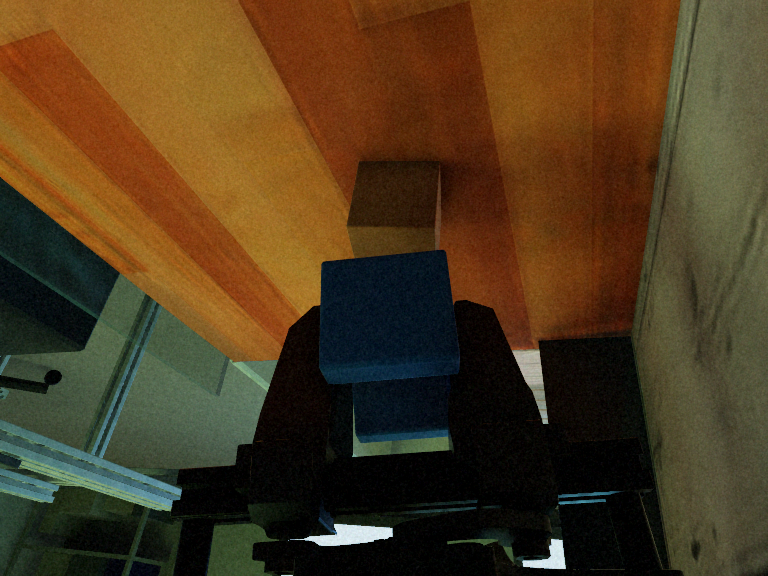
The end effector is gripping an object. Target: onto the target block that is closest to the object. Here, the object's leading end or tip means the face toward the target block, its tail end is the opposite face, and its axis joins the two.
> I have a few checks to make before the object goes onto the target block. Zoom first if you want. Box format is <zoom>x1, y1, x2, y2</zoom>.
<zoom>220, 70, 630, 480</zoom>
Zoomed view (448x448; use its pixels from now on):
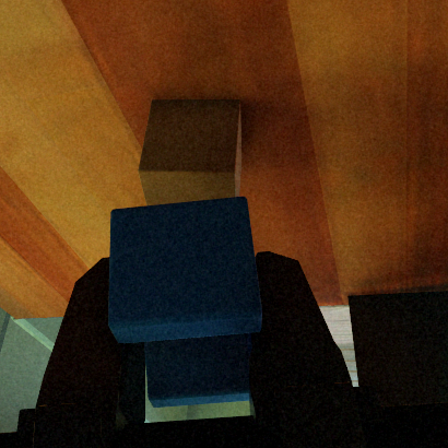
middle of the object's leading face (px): (190, 266)
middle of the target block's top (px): (190, 202)
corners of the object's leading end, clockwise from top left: (109, 207), (246, 193), (247, 309), (150, 317)
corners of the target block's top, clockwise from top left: (136, 170), (236, 172), (238, 230), (151, 227)
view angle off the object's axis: 61 degrees
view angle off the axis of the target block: 54 degrees
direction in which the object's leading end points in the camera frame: [-0.05, -0.85, 0.53]
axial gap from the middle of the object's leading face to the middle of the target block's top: 31.3 mm
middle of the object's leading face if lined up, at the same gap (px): (179, 291)
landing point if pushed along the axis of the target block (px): (200, 173)

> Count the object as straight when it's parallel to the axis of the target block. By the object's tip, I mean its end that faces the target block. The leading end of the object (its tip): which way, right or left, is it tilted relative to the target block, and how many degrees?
Left, 9°

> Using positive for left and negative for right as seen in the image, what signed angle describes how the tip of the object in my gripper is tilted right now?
9°

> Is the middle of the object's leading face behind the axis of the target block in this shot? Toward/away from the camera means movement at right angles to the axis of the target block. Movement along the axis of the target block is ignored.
no

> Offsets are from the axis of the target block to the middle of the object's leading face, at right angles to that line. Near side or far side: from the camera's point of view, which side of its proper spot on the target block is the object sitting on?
Near side

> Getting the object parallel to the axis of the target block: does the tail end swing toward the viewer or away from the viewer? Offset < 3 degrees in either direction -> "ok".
ok

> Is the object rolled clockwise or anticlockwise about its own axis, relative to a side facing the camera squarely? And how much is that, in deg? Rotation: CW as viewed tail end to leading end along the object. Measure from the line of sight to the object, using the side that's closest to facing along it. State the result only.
3 degrees anticlockwise
